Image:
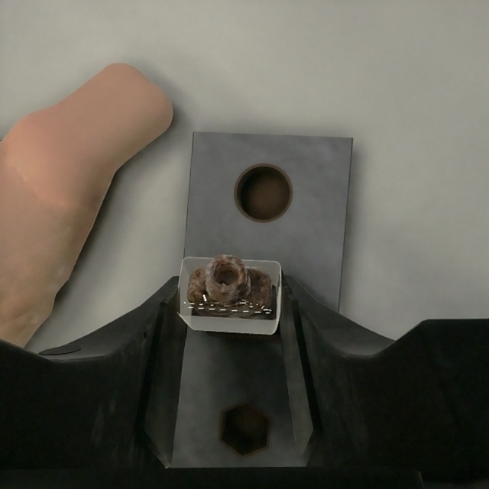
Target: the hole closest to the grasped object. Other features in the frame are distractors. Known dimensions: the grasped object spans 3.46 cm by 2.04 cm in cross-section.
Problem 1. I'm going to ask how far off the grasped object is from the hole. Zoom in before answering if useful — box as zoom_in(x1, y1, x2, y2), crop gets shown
zoom_in(140, 230, 330, 420)
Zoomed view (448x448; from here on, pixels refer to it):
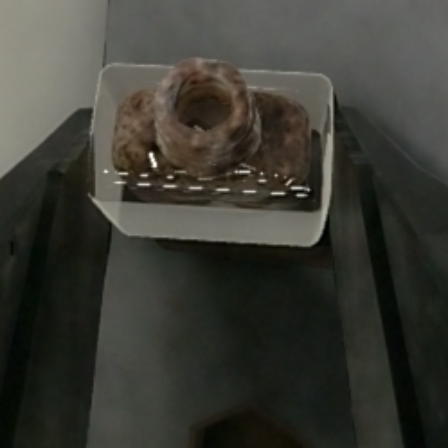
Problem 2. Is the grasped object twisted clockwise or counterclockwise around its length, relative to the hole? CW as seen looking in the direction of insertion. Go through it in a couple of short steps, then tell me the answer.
Across its leading end, its midline runs from (124, 178) to (322, 189)
Matched to the hole, that would run from (125, 173) to (321, 194)
So it's rolled about 3° counterclockwise
=> counterclockwise
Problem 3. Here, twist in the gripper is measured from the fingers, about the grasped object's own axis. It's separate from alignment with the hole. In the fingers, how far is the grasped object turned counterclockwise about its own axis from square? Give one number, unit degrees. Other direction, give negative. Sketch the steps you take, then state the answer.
Across its leading end, its midline runs from (124, 178) to (322, 189)
Square in the fingers, that would run from (124, 186) to (322, 180)
So it's rolled about 5° clockwise
=> -5
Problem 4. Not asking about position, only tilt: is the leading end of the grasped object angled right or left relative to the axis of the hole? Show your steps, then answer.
Leading end at (222, 183)
30 mm back along its center line: (210, 135)
If it were straight, that would be at (187, 219)
The difference has a component of 20.3 px right
At about 7.0 px/mm, that's 20.3 / 7.0 = 2.9 mm
Its back end leans asin(2.9 / 30) = 6° that way, so its leading end points left
=> left
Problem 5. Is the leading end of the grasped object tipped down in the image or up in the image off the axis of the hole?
down
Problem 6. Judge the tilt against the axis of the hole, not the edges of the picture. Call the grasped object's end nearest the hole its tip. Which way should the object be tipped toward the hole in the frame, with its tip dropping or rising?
rising
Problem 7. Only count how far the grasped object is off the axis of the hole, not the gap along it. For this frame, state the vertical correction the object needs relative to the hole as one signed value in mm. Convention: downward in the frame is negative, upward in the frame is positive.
-2.7 mm
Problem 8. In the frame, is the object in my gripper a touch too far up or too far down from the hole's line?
up
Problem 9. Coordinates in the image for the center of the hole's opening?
(268, 191)
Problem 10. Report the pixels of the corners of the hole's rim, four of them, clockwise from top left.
(173, 119), (376, 138), (366, 266), (163, 243)
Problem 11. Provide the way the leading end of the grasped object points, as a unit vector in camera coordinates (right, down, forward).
[0.03, 0.38, 0.92]
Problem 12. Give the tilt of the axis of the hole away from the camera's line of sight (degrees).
12°
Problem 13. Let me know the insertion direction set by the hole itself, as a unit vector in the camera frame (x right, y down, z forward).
[0.14, 0.00, 0.99]
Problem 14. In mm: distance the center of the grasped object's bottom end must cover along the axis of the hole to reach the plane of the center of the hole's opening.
Hard to tell when looking along the axis: roughly 5 to 22 mm. A look from the side would help.
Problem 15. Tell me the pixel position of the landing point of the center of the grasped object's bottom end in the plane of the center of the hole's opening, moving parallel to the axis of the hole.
(230, 176)
